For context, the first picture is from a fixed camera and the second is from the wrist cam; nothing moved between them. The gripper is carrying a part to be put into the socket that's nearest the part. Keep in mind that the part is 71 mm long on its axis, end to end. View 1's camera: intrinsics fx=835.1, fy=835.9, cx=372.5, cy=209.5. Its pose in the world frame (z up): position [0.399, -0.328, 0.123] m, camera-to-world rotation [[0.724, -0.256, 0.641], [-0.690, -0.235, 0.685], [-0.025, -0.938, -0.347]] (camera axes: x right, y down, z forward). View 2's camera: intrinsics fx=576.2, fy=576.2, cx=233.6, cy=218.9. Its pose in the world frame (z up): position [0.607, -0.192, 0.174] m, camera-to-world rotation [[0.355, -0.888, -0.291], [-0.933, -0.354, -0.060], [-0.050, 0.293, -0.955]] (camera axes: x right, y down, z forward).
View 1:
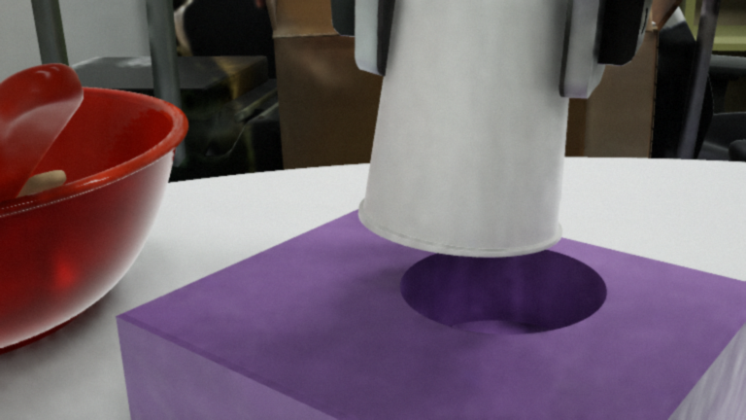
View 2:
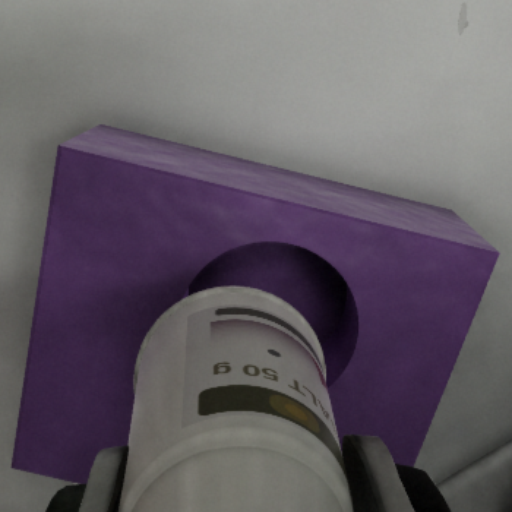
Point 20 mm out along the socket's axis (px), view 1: (504, 203)
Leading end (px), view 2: (230, 377)

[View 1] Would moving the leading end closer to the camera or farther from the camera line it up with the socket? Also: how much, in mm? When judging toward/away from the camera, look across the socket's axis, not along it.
Farther, 2.0 mm

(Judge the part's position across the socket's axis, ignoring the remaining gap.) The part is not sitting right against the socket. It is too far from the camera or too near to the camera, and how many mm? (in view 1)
Too near to the camera, by 2.0 mm.
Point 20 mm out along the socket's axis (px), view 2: (268, 371)

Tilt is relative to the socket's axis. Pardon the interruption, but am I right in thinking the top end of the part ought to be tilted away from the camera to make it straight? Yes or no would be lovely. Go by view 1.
No

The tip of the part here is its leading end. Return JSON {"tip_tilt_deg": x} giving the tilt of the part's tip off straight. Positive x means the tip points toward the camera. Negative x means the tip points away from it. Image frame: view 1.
{"tip_tilt_deg": 4}

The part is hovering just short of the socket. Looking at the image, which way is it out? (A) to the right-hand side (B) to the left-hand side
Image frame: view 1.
B

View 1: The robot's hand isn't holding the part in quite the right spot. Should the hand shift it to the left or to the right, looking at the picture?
It should shift it to the right.
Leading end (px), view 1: (459, 225)
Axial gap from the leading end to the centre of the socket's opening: 15.2 mm
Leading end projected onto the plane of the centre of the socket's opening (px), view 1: (458, 286)
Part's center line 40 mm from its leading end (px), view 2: (232, 488)
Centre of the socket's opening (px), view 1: (502, 284)
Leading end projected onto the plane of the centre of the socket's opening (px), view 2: (233, 345)

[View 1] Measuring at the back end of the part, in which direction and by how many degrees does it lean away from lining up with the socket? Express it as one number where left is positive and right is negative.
-5°

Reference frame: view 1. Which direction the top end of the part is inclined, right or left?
It is inclined to the right.
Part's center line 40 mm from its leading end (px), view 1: (478, 46)
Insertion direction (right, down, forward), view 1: [0.02, 0.94, 0.35]
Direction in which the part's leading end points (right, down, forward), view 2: [-0.02, -0.21, 0.98]
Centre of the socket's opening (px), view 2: (267, 329)

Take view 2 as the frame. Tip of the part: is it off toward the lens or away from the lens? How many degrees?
Away from the lens, 5°

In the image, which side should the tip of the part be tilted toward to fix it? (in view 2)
Right
